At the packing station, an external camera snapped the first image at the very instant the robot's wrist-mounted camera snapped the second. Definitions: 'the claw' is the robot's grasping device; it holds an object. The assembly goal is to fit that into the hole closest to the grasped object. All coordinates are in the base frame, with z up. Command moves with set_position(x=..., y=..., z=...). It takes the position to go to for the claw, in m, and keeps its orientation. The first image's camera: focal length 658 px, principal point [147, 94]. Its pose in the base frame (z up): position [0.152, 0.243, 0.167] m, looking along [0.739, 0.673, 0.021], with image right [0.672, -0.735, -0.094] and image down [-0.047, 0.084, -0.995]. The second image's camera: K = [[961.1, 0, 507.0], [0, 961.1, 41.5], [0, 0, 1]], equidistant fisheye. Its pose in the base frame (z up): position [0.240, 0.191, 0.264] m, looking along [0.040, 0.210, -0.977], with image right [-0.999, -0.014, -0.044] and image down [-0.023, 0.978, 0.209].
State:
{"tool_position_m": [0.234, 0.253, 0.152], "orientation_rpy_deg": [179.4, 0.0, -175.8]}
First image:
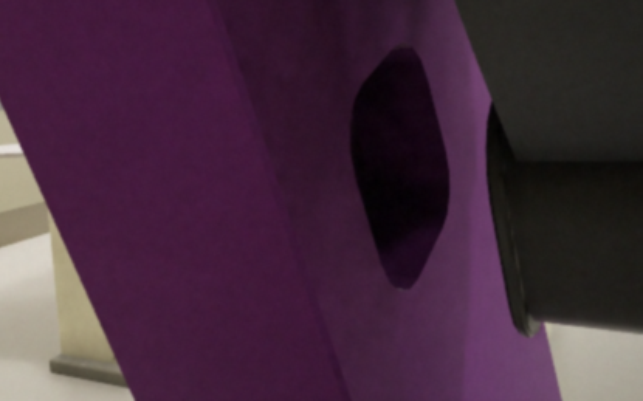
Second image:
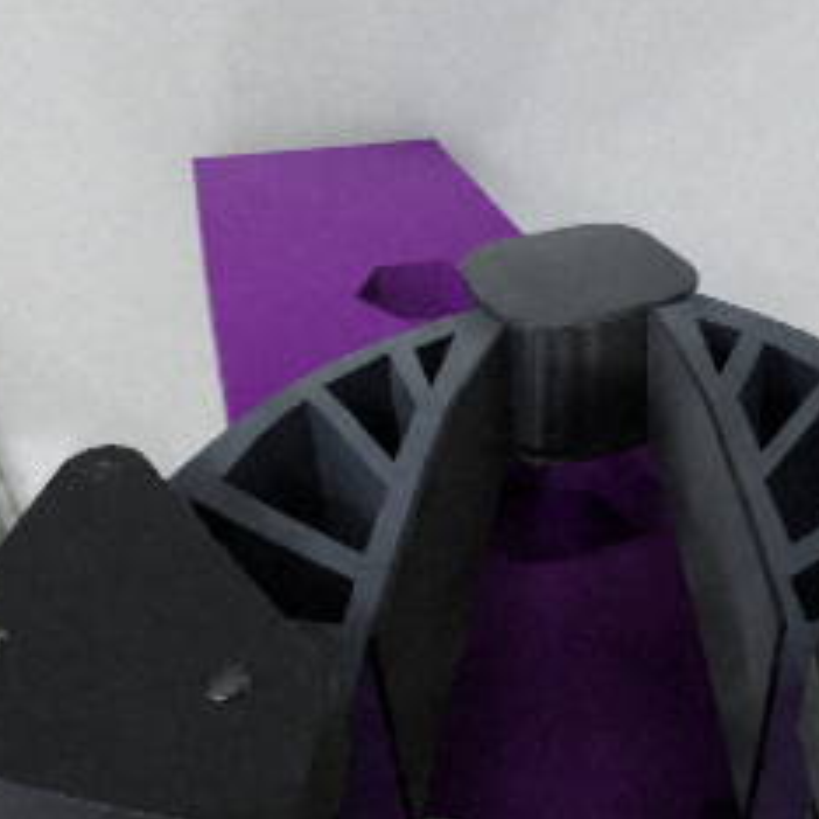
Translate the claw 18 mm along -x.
set_position(x=0.216, y=0.253, z=0.152)
